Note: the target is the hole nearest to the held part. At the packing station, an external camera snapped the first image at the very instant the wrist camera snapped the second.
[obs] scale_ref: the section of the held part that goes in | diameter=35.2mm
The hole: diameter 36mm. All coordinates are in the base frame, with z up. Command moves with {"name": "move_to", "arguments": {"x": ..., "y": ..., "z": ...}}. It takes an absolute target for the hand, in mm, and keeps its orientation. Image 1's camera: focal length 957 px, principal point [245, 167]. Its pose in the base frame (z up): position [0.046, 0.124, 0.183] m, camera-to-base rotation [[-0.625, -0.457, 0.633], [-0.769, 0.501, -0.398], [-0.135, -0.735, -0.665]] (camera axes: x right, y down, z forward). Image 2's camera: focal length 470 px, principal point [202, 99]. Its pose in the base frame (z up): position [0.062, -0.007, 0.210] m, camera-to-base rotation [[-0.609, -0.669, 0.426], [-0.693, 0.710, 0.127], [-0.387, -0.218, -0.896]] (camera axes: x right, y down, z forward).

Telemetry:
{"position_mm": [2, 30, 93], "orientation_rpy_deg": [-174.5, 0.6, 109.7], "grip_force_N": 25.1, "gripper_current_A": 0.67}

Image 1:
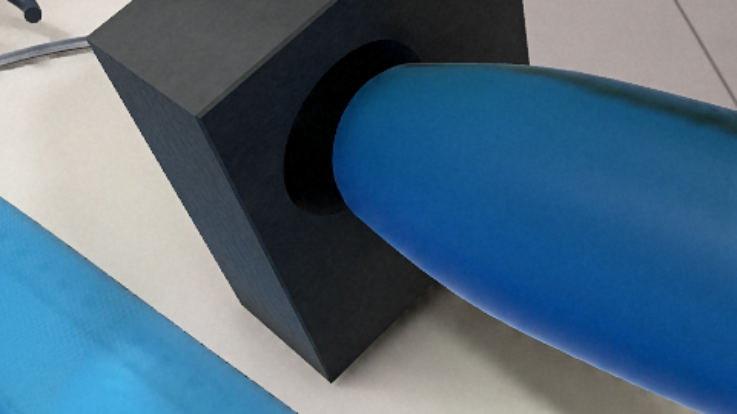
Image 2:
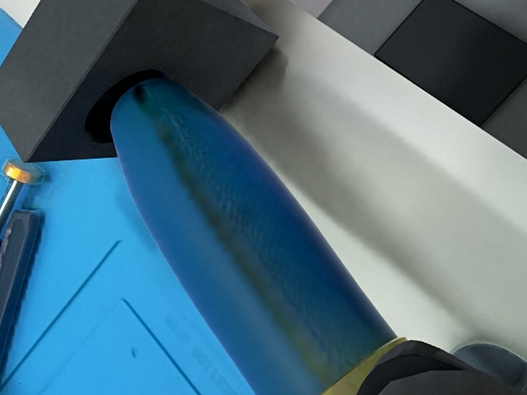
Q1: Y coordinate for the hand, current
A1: 30

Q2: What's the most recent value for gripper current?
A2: 0.67 A

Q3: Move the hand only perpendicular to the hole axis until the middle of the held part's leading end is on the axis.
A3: {"name": "move_to", "arguments": {"x": 2, "y": 34, "z": 96}}
